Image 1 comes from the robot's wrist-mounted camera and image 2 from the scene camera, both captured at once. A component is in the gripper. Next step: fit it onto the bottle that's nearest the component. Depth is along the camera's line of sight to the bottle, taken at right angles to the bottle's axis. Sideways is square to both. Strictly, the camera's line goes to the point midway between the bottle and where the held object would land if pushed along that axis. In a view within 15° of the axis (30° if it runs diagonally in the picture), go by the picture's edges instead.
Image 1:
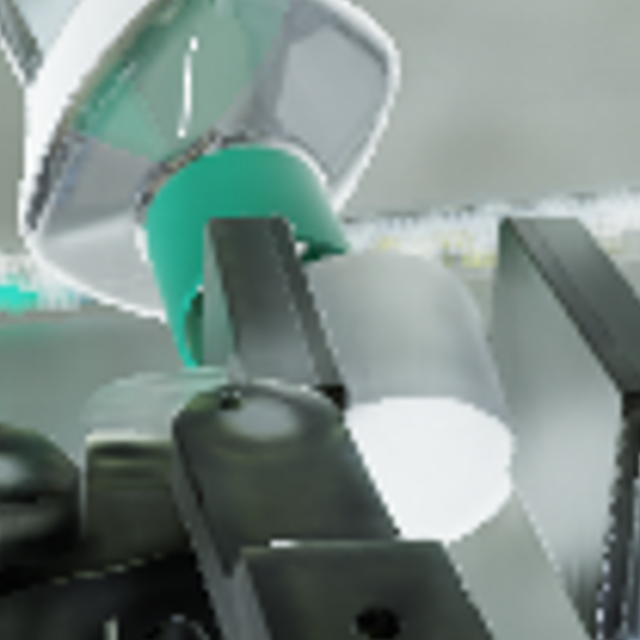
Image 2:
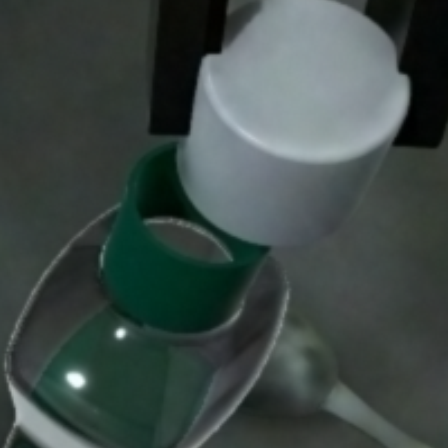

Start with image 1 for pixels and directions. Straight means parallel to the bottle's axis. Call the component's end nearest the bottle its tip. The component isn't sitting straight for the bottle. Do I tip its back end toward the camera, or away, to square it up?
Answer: Toward
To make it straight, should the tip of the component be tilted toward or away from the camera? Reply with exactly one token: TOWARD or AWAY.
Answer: AWAY
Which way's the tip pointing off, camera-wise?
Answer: Toward the camera.
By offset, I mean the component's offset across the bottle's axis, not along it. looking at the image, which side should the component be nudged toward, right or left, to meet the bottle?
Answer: left
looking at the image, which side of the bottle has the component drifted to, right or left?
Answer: right
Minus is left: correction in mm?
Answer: -6.8 mm
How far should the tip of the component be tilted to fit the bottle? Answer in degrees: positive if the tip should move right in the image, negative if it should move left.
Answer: -7°
